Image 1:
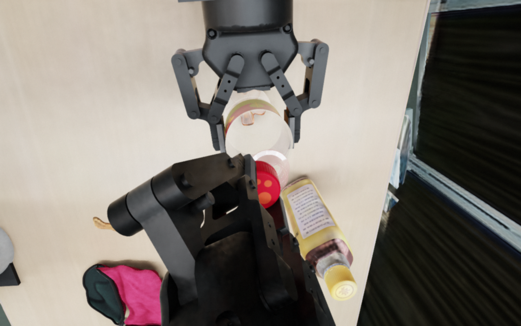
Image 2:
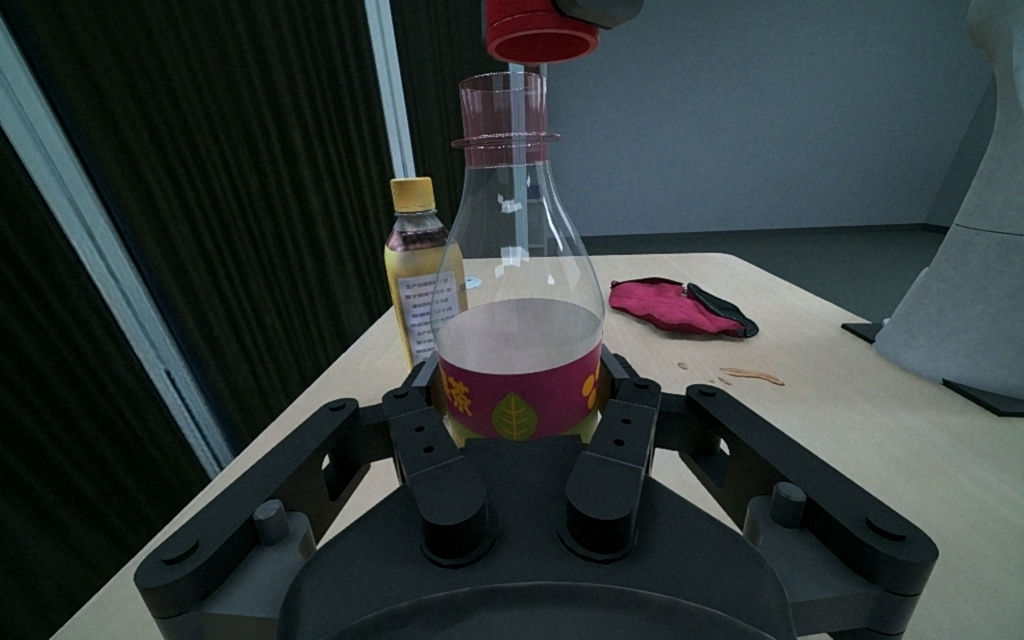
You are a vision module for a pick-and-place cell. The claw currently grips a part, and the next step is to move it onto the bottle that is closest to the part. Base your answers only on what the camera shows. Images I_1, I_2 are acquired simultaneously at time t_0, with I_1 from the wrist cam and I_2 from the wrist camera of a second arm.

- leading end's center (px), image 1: (256, 180)
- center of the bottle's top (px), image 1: (271, 178)
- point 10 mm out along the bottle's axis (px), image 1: (273, 185)
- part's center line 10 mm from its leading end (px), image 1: (257, 187)
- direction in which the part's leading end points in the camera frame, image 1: [-0.08, -0.41, 0.91]
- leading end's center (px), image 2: (542, 49)
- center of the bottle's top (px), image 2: (502, 82)
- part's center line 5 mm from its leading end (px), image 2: (542, 25)
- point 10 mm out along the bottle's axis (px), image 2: (500, 37)
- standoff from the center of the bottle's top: 0.62 cm
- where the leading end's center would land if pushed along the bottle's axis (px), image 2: (542, 77)
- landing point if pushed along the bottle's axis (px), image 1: (255, 176)

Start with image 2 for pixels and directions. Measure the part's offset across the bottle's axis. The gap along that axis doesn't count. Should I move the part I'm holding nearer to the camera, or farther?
I should move it farther.

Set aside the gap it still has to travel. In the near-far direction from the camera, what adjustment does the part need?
Move it farther from the camera.

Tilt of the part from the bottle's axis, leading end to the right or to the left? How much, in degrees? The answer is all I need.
left, 2 degrees

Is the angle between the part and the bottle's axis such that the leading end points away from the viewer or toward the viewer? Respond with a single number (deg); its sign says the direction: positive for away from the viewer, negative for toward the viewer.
0

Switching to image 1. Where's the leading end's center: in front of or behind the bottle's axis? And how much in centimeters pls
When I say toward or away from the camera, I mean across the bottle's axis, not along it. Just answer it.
in front, 0.52 cm

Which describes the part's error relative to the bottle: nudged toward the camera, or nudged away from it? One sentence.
It's nudged toward the camera.

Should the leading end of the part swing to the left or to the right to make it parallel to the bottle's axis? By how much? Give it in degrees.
left, 2 degrees

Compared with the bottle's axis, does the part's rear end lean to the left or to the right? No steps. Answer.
left
